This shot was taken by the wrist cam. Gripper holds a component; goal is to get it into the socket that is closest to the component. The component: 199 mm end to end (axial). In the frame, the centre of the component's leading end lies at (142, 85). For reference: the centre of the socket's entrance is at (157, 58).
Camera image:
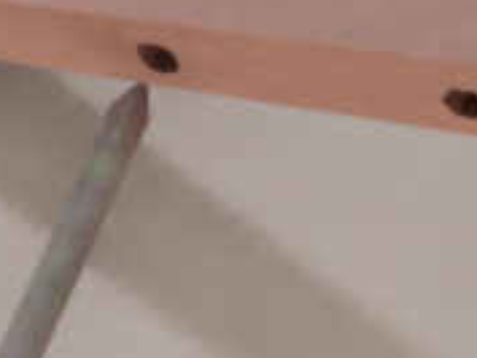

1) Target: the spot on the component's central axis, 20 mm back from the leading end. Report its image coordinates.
(92, 195)
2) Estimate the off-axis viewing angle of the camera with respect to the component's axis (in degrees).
48.5
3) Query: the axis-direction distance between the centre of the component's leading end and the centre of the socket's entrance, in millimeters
3.3
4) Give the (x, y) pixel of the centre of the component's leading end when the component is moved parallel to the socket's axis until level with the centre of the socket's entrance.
(153, 64)
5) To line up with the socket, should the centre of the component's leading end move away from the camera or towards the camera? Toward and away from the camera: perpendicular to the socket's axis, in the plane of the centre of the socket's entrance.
Towards
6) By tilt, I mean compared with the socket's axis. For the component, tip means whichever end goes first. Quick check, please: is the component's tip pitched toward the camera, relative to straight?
No
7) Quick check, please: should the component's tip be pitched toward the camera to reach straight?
Yes
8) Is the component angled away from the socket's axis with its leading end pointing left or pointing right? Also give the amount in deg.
2.7° left
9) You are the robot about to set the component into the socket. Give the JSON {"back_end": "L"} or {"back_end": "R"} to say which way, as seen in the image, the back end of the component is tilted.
{"back_end": "R"}
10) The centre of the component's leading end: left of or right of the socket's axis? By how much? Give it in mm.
0.1 mm left
